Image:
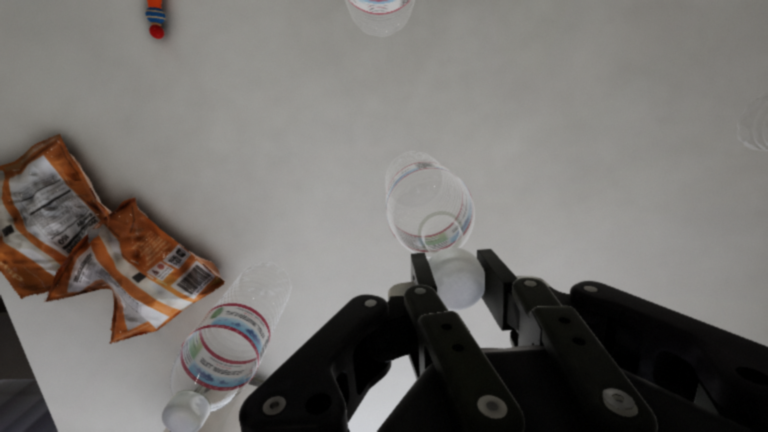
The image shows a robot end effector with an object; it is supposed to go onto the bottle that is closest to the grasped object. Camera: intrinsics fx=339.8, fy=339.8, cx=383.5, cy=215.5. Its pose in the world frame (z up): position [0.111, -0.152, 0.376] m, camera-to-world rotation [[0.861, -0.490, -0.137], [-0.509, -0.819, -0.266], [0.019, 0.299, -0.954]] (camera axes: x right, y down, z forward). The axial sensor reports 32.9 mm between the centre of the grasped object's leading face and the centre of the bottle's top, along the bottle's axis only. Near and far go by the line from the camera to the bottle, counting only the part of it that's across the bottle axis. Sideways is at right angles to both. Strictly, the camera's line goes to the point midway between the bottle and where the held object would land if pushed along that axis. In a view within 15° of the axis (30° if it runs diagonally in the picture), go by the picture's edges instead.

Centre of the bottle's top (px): (443, 239)
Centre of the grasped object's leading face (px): (452, 274)
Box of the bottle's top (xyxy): [424, 221, 463, 257]
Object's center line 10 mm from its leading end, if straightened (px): (456, 284)
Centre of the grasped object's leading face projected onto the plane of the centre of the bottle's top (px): (440, 248)
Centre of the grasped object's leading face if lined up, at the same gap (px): (456, 264)

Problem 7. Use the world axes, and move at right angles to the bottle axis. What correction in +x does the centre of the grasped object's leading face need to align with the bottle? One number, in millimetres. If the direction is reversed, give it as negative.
4.3

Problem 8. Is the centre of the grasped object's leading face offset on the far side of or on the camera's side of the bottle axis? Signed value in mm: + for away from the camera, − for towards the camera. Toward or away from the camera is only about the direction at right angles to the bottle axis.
4.0

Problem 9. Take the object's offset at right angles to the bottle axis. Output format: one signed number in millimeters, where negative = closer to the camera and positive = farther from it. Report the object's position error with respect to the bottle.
4.0

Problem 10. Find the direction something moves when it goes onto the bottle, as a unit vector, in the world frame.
[0.00, 0.00, -1.00]

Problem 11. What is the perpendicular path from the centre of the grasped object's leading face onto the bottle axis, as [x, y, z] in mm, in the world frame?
[4.3, 3.7, 0.0]

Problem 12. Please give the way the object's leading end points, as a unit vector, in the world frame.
[-0.01, -0.04, -1.00]
